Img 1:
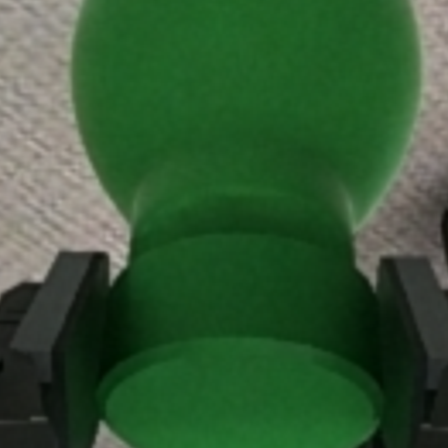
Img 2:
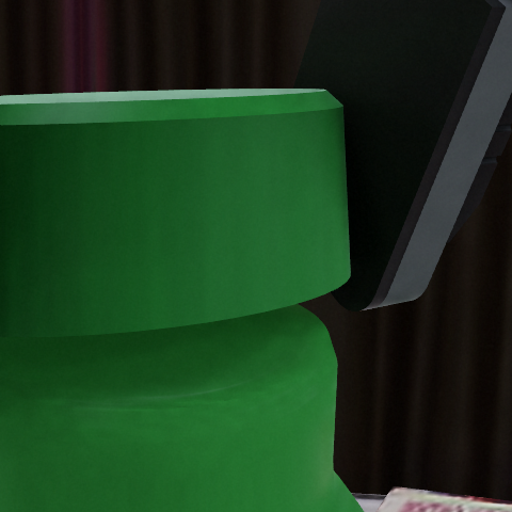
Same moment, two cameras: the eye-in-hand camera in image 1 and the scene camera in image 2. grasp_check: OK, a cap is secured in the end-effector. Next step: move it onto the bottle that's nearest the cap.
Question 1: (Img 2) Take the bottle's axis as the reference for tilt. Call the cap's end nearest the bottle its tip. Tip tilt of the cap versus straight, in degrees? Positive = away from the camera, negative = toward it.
-9°

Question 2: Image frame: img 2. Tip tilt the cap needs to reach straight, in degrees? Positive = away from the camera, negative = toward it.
+9°

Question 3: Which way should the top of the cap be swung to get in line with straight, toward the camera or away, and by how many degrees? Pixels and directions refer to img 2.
Toward the camera, 9°

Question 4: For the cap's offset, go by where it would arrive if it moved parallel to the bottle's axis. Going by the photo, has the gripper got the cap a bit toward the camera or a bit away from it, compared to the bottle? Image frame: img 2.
A bit away from the camera, 2.8 mm.

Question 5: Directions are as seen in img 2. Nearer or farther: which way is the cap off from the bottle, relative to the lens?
Farther

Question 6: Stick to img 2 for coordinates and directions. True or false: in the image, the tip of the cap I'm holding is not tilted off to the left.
True

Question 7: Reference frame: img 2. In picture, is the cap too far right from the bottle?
No

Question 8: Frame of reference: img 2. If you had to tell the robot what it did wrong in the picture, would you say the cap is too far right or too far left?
I'd say it's too far left.

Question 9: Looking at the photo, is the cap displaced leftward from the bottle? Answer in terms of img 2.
Yes
